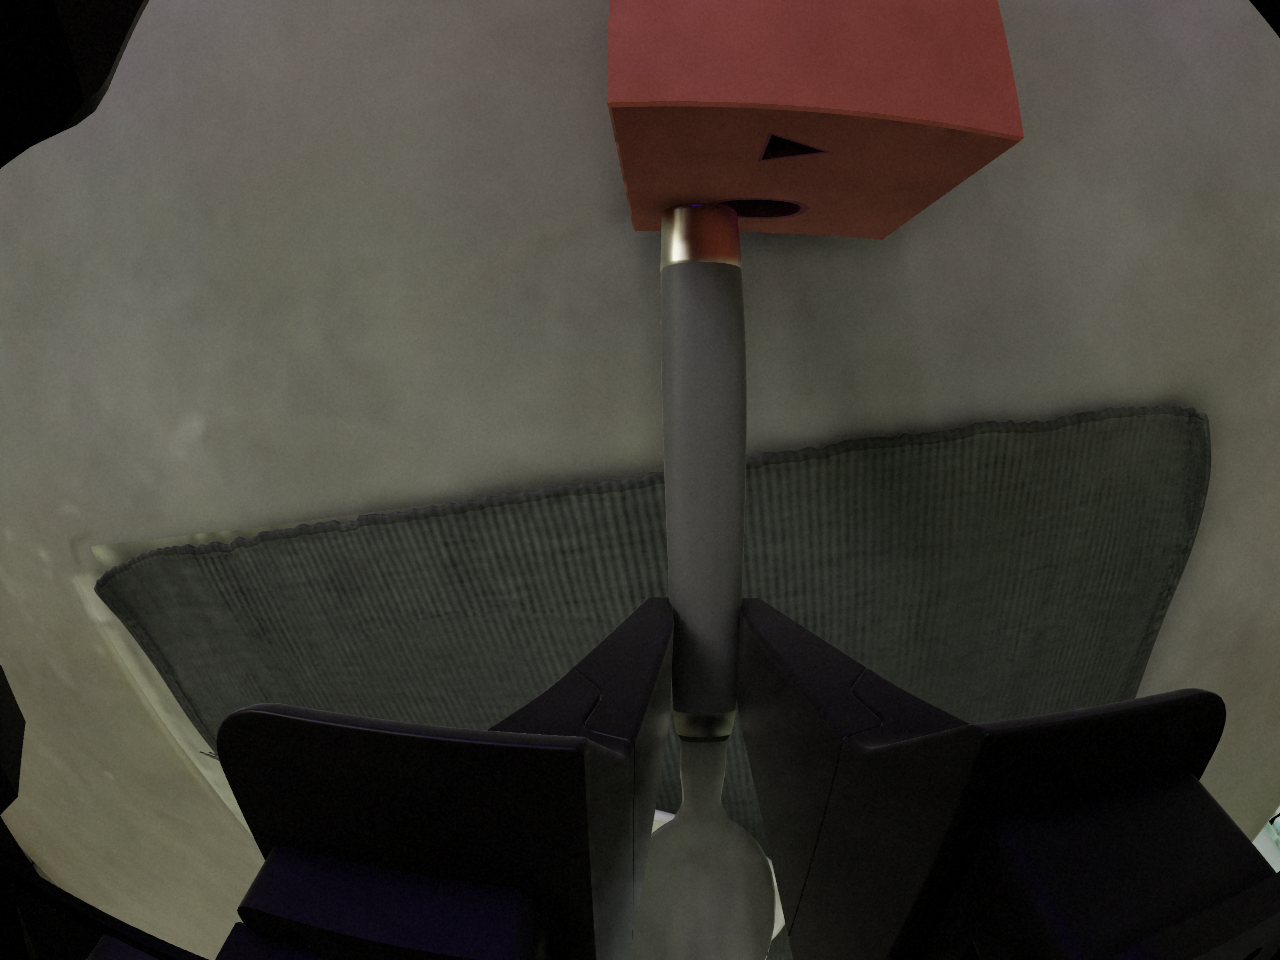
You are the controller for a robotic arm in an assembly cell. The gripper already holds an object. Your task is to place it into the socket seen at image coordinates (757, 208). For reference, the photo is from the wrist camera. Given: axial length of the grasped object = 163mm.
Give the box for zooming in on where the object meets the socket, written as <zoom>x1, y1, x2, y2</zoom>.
<zoom>540, 90, 890, 440</zoom>
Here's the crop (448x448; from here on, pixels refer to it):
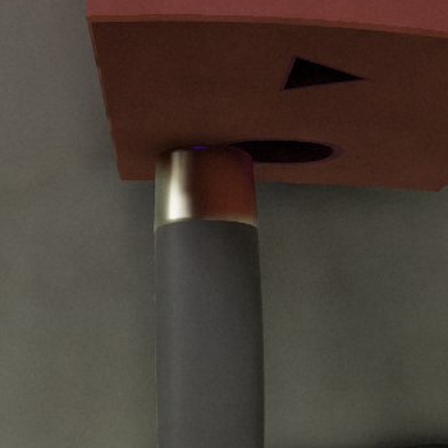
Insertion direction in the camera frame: [0.00, -0.99, -0.12]
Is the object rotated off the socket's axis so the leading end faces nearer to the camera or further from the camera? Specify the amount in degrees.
10° further
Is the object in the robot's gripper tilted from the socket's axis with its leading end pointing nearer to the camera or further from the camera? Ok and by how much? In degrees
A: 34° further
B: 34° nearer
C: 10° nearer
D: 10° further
D
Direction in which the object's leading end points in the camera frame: [0.00, -1.00, 0.06]
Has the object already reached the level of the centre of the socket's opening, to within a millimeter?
Yes
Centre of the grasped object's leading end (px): (204, 156)
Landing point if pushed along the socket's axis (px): (203, 152)
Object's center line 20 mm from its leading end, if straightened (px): (205, 287)
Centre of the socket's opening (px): (278, 152)
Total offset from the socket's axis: 11 mm
